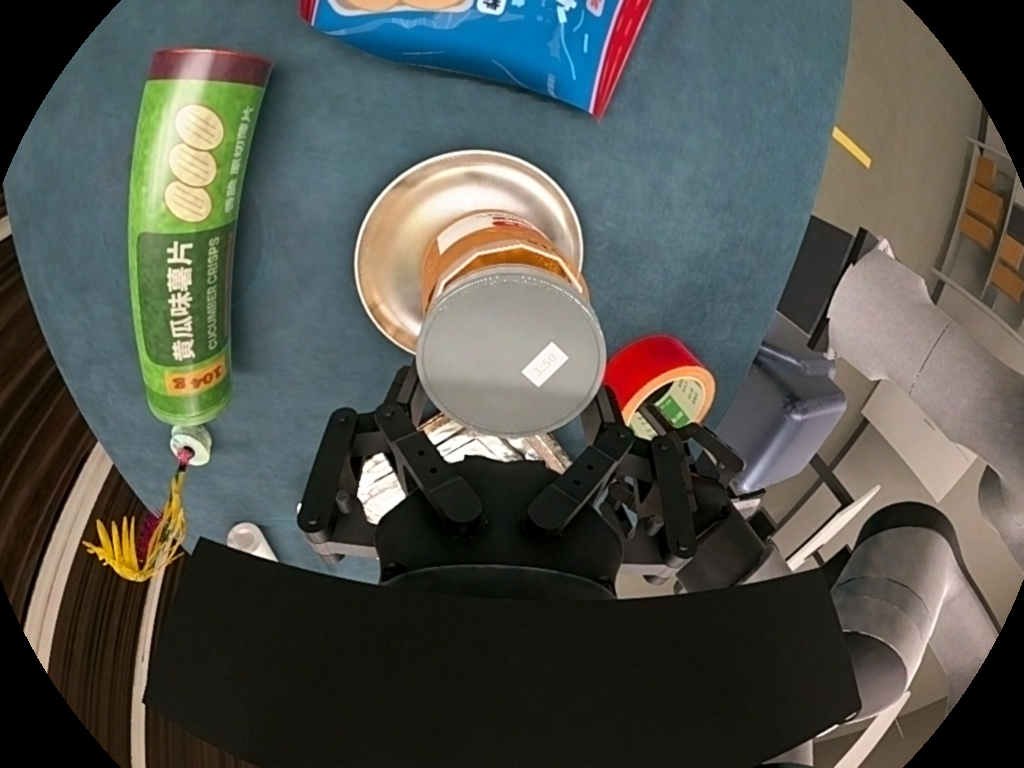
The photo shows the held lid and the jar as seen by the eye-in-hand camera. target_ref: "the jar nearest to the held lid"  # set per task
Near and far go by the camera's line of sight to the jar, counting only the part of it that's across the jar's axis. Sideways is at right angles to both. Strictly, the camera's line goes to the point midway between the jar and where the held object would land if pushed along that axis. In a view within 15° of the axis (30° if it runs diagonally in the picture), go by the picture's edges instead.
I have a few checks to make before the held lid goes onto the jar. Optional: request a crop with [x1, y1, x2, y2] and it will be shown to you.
[350, 200, 620, 470]
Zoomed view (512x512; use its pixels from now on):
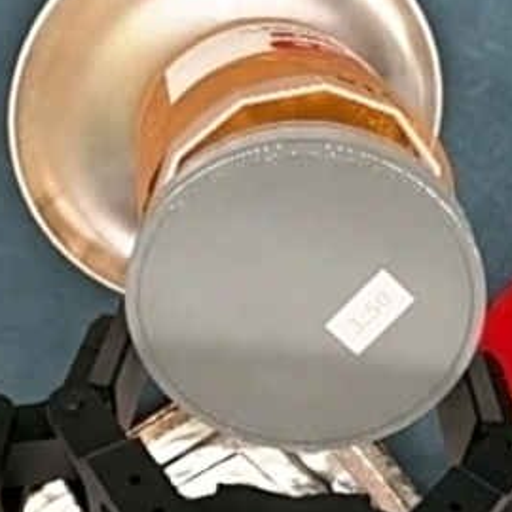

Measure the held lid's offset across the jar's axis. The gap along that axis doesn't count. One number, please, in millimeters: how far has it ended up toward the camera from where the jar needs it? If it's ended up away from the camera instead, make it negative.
-6.3 mm

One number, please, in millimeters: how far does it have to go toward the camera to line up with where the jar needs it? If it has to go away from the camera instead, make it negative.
+6.3 mm

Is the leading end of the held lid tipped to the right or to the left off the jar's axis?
right

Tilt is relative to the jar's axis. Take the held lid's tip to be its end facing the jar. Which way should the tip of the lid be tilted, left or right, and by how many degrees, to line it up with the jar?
Left, 12 degrees

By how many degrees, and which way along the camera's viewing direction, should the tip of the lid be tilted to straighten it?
10° toward the camera

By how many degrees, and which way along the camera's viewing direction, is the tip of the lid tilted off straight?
10° away from the camera

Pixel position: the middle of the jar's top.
(302, 230)

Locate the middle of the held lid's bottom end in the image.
(305, 289)

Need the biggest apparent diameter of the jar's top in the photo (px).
297

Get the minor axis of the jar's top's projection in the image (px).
251

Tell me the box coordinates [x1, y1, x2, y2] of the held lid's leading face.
[134, 121, 478, 422]

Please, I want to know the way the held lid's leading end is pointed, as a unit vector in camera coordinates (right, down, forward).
[0.01, -0.56, 0.83]

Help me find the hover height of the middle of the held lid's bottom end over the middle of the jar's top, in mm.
15.2

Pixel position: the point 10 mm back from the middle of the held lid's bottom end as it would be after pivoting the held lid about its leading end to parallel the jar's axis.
(315, 312)

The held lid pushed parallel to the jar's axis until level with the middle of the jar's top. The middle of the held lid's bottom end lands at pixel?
(291, 257)
